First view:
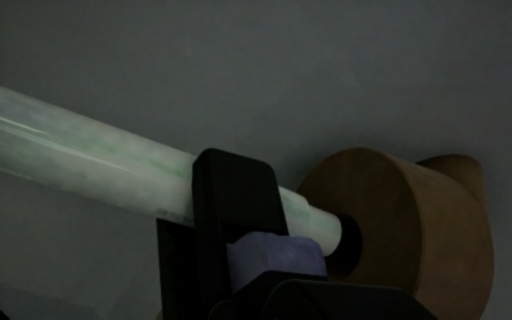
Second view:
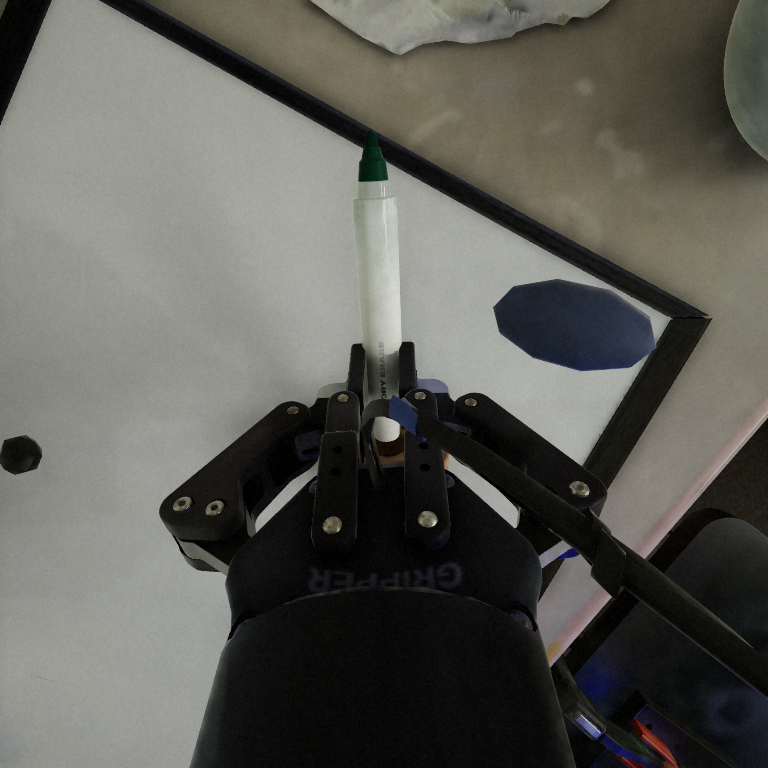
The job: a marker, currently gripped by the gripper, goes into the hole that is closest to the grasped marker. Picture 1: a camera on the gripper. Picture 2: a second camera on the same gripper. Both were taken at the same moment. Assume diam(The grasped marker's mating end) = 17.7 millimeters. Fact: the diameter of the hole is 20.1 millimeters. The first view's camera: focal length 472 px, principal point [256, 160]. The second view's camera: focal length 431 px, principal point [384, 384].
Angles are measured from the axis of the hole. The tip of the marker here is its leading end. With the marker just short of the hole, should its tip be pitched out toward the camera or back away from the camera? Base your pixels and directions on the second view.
Back away from the camera

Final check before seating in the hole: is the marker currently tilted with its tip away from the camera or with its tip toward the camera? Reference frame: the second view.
It is tilted with its tip 6° toward the camera.

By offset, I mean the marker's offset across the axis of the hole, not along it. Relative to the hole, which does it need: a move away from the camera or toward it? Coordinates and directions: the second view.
toward

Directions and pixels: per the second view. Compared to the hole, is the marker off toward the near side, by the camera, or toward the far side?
Toward the far side, 3 mm.
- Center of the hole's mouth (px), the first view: [337, 246]
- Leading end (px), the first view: [328, 235]
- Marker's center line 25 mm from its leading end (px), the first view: [260, 213]
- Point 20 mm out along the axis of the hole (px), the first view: [284, 235]
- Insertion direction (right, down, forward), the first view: [0.83, 0.24, 0.51]
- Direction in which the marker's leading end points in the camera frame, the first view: [0.84, 0.32, 0.44]
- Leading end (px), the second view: [386, 435]
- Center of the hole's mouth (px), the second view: [388, 442]
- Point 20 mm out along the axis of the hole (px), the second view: [386, 411]
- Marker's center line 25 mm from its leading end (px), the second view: [384, 392]
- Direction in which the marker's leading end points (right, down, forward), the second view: [0.05, 0.88, 0.47]
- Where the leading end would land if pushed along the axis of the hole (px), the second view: [386, 438]
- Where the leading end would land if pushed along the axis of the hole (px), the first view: [334, 237]

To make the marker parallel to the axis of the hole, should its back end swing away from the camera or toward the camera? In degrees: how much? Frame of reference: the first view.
4° toward

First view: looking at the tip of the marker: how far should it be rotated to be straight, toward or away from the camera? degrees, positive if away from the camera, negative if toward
+4°
